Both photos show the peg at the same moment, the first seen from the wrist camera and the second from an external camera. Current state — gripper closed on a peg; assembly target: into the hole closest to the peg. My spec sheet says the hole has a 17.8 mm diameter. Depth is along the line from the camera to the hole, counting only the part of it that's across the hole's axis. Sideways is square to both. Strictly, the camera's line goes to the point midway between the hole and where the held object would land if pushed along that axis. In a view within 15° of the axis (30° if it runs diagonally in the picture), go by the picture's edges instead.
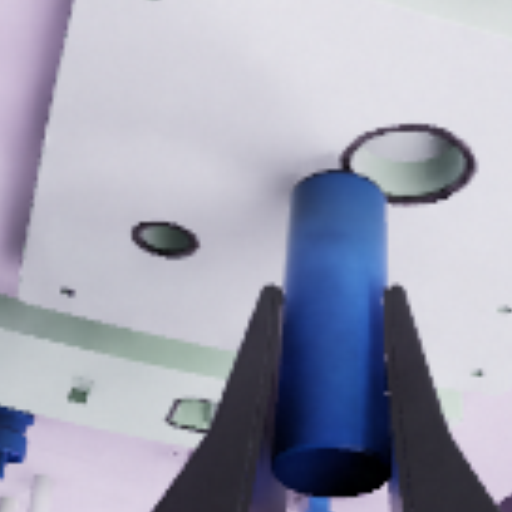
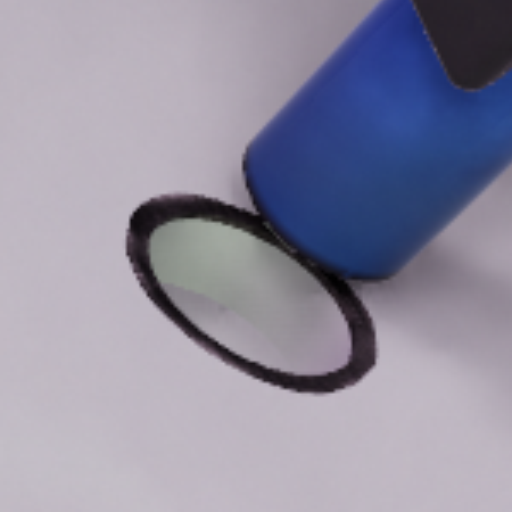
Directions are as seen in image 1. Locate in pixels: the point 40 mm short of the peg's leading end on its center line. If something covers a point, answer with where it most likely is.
[332, 411]
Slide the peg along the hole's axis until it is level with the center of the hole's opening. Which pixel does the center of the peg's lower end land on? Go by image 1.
[338, 189]
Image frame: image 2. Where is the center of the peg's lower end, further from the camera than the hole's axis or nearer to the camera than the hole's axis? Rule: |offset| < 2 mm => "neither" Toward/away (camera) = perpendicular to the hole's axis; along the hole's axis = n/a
further
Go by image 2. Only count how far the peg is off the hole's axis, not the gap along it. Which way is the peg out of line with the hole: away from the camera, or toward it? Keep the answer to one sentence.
It is out of line away from the camera.
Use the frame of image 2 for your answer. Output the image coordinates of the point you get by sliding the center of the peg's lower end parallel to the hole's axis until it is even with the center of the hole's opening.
[307, 228]
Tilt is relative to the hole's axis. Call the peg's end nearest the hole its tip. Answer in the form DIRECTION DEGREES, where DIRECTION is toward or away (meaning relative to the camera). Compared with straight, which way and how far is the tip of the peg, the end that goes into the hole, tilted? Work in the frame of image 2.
away 5.3
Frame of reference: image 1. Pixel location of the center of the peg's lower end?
[337, 201]
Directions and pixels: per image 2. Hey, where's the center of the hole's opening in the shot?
[252, 292]
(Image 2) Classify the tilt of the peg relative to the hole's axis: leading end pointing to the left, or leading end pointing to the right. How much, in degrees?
left, 6.4 degrees
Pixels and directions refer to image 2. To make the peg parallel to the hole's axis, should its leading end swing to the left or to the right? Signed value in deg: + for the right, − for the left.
6.4
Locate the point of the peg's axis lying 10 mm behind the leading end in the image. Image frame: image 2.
[401, 127]
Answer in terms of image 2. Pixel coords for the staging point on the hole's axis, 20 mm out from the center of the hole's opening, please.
[397, 99]
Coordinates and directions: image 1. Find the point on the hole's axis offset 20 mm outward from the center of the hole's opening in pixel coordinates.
[409, 274]
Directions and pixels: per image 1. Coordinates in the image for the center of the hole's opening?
[408, 166]
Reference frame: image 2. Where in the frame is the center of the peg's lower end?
[323, 207]
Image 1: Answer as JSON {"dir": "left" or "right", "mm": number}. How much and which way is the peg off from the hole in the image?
{"dir": "left", "mm": 11.2}
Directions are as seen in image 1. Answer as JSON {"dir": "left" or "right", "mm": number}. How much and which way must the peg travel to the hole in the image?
{"dir": "right", "mm": 11.2}
